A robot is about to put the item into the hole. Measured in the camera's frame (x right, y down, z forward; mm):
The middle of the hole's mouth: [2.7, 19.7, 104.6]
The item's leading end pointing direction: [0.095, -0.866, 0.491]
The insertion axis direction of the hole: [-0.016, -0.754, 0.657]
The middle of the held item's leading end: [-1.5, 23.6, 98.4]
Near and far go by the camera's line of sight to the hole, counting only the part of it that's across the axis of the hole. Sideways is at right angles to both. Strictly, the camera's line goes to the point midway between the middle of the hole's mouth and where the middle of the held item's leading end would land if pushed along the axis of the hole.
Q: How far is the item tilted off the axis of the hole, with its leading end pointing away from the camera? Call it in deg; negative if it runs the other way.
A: -11

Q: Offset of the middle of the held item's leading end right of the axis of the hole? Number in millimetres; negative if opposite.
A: -4.3

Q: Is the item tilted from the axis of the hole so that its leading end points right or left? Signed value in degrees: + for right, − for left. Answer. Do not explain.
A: 7
